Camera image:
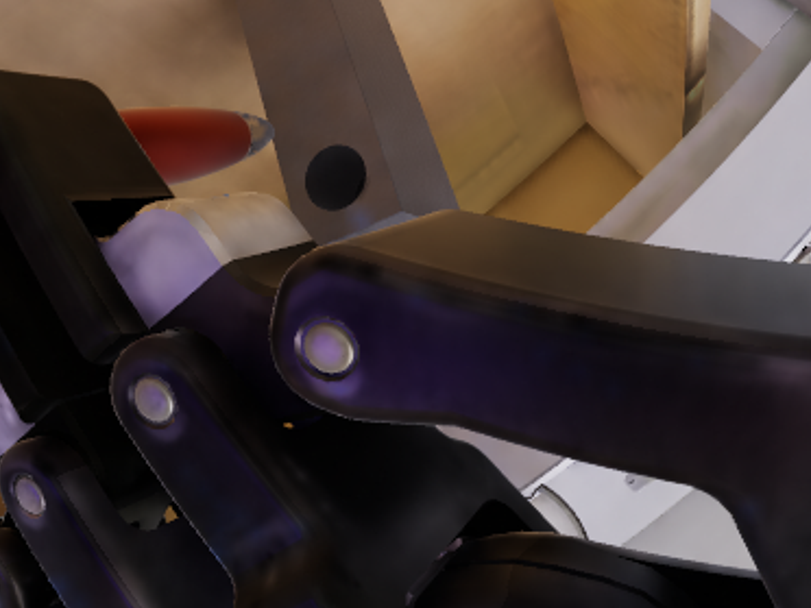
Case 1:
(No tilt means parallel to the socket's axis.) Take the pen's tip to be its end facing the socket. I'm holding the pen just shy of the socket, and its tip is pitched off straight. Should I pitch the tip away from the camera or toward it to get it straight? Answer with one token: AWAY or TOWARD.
TOWARD
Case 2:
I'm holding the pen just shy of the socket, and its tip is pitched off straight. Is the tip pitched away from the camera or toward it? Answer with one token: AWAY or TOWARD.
AWAY
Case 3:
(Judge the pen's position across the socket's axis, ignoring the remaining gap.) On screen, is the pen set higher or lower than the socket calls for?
higher
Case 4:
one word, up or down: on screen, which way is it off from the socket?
up
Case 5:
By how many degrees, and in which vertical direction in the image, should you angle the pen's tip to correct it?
15° down
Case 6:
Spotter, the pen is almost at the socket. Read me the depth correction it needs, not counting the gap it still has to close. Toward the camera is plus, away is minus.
+2.4 mm
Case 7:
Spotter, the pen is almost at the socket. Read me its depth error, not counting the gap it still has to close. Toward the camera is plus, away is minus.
-2.4 mm
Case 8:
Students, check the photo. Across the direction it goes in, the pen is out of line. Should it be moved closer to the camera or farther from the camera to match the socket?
Closer
